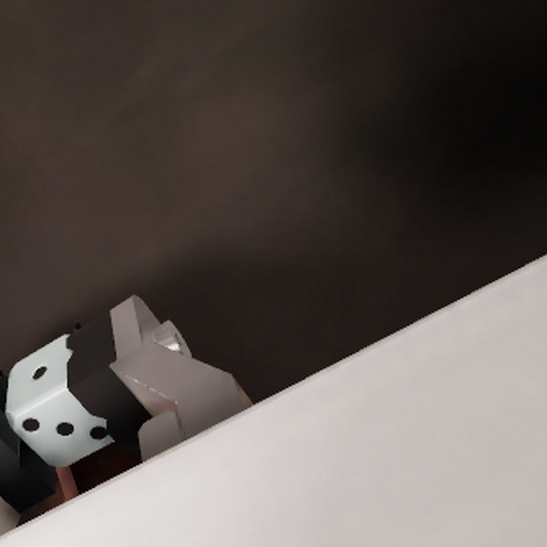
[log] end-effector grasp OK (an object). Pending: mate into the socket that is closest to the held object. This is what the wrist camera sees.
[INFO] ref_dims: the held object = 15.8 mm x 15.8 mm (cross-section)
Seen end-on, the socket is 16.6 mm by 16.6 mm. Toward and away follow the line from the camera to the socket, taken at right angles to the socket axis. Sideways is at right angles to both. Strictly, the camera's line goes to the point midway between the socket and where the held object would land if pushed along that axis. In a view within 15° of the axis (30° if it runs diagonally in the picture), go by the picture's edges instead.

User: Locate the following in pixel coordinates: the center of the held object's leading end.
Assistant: (89, 426)
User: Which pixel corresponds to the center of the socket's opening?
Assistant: (92, 449)
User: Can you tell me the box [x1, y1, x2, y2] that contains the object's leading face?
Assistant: [55, 379, 128, 476]
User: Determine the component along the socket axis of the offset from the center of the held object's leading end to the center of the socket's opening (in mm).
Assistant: 5.8
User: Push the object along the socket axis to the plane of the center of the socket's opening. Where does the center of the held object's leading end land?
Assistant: (102, 440)
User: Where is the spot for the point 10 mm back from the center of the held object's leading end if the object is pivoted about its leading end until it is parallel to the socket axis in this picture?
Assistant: (65, 400)
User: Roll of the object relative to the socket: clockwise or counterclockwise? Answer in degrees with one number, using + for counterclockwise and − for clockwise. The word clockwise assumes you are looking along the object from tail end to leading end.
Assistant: -8.8
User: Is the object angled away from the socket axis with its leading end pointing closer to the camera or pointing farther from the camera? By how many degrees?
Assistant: 16.7° closer
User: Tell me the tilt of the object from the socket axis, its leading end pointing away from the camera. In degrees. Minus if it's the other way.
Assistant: -16.7
